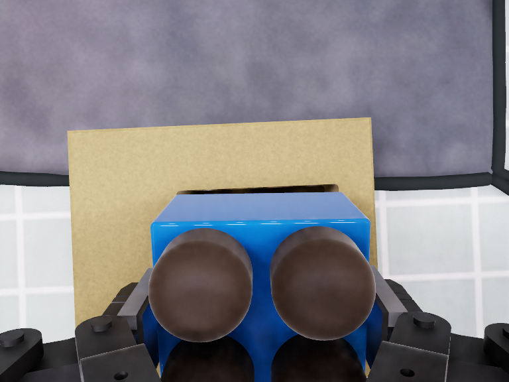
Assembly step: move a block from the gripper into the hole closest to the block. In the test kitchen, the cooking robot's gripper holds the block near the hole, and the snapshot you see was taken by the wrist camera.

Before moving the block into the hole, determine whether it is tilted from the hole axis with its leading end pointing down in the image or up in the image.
up
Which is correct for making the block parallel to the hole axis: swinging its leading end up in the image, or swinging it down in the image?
down
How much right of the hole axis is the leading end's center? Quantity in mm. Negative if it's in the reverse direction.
-0.3
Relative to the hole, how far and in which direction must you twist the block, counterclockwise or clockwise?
Twist it 2° counterclockwise.
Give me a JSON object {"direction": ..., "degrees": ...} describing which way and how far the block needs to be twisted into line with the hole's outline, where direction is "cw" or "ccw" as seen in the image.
{"direction": "ccw", "degrees": 2}
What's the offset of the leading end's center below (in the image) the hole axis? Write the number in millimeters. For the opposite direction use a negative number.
0.5
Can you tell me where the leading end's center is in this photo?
(260, 273)
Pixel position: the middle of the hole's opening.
(260, 268)
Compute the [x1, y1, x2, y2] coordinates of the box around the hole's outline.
[176, 183, 345, 353]
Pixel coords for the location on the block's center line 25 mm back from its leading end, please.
(261, 303)
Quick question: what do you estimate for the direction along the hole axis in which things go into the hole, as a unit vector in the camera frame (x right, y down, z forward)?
[0.00, 0.01, 1.00]
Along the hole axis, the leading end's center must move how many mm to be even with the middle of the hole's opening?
Can't tell exactly from nearly end-on: about 0 to 17 mm. A side view would help.
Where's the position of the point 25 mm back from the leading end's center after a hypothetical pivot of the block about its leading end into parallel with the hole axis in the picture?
(260, 287)
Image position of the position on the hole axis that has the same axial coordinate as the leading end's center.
(261, 271)
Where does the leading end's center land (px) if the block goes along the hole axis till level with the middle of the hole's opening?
(260, 269)
